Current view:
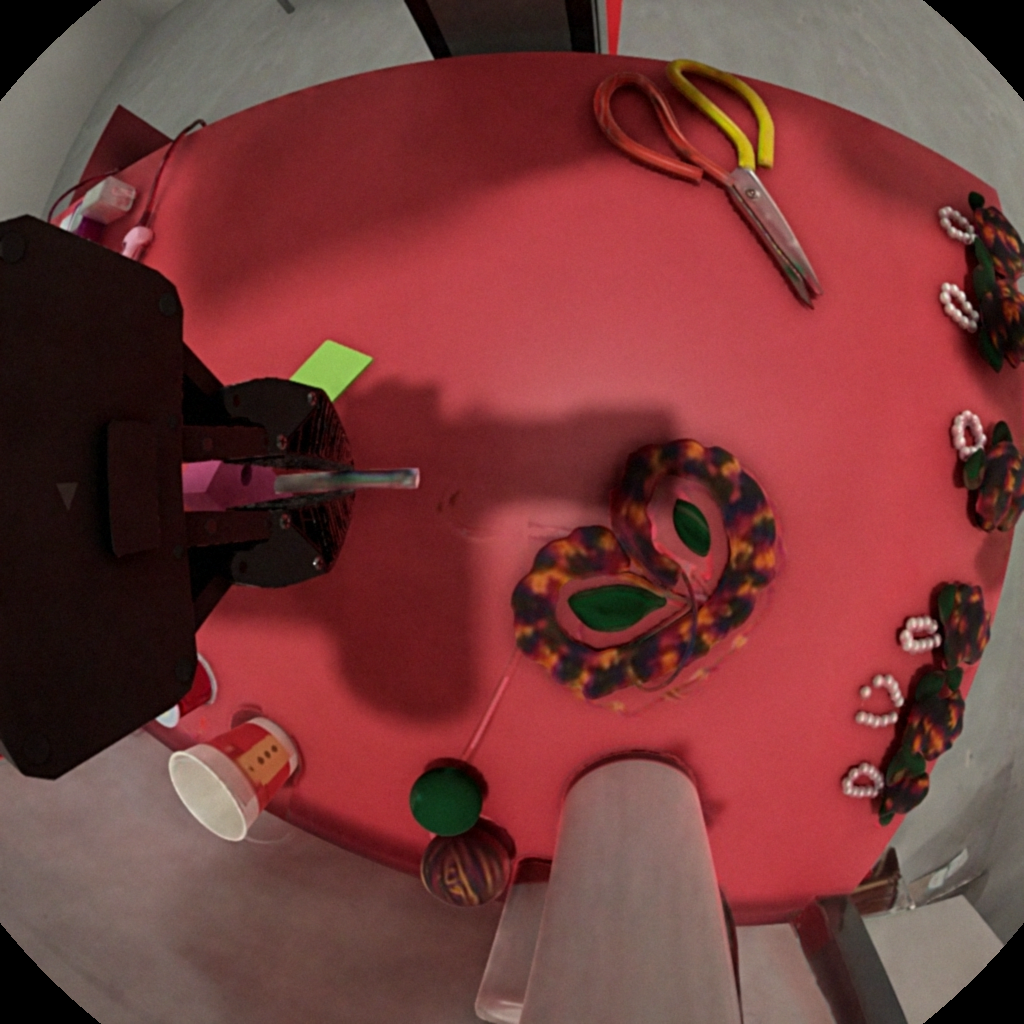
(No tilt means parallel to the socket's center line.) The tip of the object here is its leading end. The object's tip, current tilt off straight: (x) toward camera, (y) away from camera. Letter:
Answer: x

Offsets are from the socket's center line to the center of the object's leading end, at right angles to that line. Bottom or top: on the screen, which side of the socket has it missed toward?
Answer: bottom

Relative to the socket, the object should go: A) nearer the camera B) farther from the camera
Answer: B

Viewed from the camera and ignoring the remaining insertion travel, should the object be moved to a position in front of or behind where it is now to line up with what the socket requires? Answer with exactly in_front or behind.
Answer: behind
